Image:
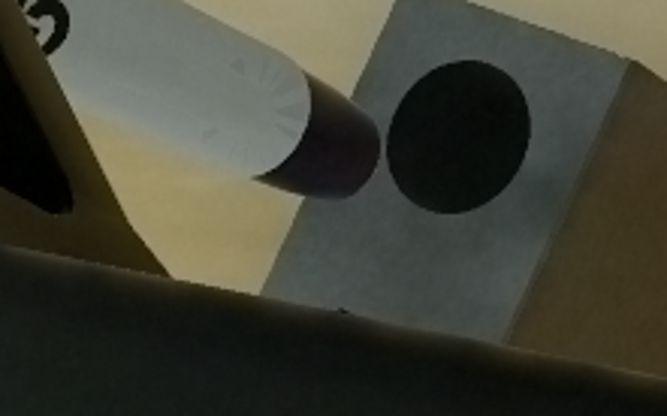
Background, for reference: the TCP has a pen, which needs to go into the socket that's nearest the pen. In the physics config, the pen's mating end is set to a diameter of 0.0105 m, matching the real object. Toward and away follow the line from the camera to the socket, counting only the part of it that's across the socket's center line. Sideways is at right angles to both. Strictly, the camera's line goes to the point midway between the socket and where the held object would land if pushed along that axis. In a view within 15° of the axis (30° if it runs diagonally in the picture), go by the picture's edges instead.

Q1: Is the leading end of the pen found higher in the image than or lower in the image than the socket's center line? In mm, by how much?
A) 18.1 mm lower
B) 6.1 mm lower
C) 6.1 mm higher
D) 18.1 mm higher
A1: B

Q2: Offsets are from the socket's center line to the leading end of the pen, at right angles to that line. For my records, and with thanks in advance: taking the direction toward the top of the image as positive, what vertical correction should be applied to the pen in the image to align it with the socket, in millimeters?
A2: +6.1 mm

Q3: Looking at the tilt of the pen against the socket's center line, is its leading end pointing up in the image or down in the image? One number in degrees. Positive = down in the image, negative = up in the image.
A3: -1

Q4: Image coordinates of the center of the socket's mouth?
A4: (457, 136)

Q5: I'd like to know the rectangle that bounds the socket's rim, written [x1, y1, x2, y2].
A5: [386, 60, 530, 214]

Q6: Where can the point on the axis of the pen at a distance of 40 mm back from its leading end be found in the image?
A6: (54, 14)

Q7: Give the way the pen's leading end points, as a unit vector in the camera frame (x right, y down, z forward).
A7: [0.63, 0.30, 0.71]

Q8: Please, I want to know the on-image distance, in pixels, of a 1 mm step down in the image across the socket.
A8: 11.4

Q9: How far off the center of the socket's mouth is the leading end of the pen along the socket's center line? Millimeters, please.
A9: 16.2 mm

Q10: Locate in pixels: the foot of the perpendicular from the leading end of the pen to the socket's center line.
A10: (363, 82)

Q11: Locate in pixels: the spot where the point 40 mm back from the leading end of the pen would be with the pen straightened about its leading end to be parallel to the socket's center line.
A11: (59, 4)

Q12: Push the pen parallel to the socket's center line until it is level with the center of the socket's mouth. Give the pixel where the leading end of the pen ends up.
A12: (444, 209)
